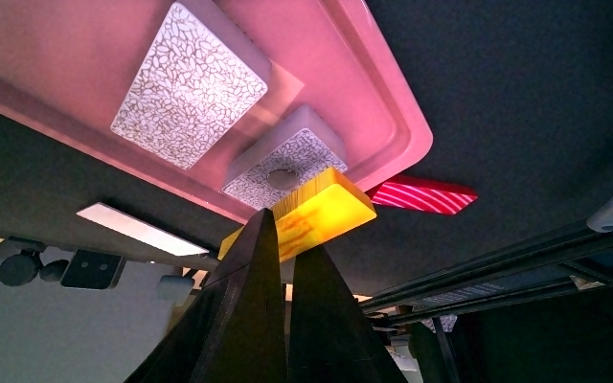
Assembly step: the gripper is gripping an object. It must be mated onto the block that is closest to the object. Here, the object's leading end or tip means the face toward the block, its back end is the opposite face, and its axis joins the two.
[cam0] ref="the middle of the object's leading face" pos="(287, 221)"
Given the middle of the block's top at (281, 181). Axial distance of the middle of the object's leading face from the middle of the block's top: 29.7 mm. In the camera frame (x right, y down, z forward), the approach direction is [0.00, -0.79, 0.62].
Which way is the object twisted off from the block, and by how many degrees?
Counterclockwise, 3°

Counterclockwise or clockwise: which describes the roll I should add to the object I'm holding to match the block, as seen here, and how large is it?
Clockwise, 3°.

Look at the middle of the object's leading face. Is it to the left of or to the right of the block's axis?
right

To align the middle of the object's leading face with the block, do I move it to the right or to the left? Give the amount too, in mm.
4.5 mm left

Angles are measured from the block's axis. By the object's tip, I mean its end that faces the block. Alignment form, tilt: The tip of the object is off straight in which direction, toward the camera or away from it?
The tip is off straight by 5° away from the camera.

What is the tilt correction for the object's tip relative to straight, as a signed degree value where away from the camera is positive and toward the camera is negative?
-5°

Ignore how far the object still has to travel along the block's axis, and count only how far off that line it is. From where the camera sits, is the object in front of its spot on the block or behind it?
in front
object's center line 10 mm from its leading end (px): (286, 240)
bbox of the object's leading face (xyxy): [221, 163, 371, 256]
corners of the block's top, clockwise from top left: (218, 191), (305, 126), (351, 170), (266, 215)
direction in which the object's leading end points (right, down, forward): [0.00, -0.73, 0.68]
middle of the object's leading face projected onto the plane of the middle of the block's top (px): (290, 175)
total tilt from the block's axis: 5°
